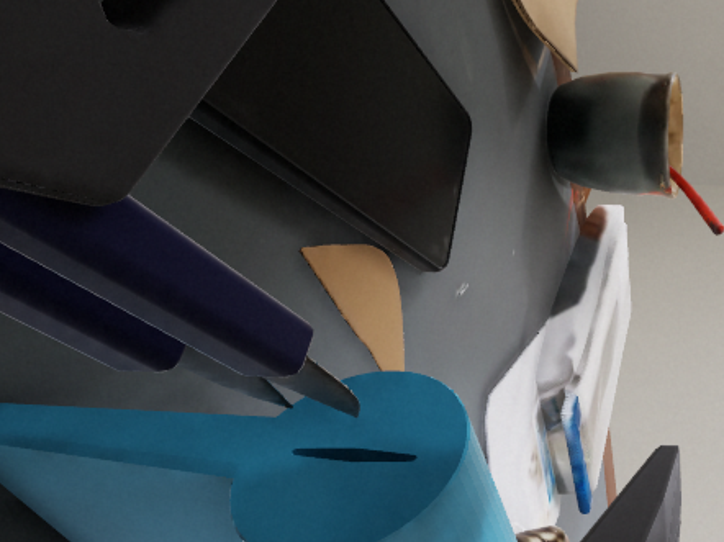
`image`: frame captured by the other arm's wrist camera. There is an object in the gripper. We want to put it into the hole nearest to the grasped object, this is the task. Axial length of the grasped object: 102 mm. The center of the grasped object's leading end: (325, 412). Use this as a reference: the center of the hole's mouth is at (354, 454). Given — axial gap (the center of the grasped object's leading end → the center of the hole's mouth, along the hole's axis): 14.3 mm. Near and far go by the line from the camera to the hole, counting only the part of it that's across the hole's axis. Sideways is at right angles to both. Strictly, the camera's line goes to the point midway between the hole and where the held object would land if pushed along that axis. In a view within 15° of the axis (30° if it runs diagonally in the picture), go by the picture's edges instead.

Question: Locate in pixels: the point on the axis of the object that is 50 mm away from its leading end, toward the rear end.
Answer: (132, 295)
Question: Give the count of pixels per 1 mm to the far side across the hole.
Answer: 4.1
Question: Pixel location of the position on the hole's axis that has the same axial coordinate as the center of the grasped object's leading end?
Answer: (326, 408)
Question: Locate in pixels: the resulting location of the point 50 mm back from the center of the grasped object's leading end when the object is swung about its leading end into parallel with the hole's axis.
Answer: (187, 181)
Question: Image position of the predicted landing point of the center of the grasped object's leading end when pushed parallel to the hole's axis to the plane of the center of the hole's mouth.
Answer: (353, 458)
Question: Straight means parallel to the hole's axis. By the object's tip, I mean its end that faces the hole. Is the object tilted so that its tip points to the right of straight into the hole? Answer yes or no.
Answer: yes
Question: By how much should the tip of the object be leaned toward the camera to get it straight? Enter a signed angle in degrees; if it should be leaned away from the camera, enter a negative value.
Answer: 17°
